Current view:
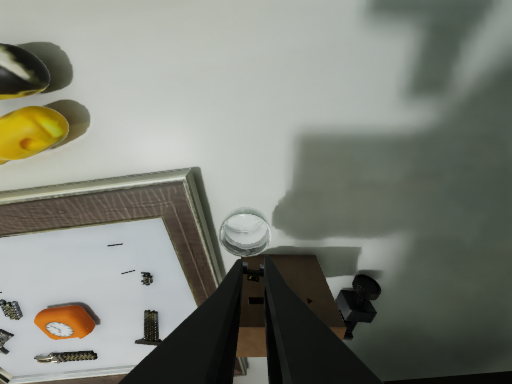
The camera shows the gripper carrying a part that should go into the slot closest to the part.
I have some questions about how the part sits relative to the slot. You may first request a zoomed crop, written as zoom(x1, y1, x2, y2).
zoom(210, 240, 310, 340)
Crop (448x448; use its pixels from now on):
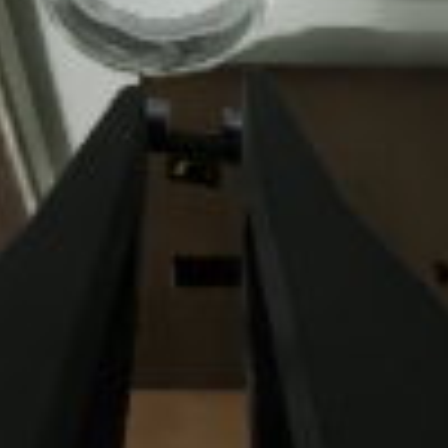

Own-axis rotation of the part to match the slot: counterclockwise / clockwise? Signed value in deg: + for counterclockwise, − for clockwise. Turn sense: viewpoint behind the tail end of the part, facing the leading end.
10

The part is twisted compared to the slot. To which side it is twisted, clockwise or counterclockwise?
Clockwise

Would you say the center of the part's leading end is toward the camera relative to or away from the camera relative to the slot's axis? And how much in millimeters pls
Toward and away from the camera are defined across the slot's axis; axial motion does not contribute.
toward, 1.8 mm

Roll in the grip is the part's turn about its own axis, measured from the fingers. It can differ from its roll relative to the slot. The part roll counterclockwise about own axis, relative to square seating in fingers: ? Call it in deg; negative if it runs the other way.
-9

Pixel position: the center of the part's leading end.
(194, 181)

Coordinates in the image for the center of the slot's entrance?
(226, 272)

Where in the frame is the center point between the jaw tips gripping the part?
(193, 114)

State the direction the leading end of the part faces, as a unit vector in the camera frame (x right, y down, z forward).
[-0.01, 0.92, 0.40]

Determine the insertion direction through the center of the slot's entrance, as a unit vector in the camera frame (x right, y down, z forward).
[-0.02, 0.91, 0.41]

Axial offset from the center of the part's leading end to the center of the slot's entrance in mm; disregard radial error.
19.6 mm

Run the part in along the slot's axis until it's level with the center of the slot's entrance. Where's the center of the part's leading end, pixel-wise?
(192, 282)
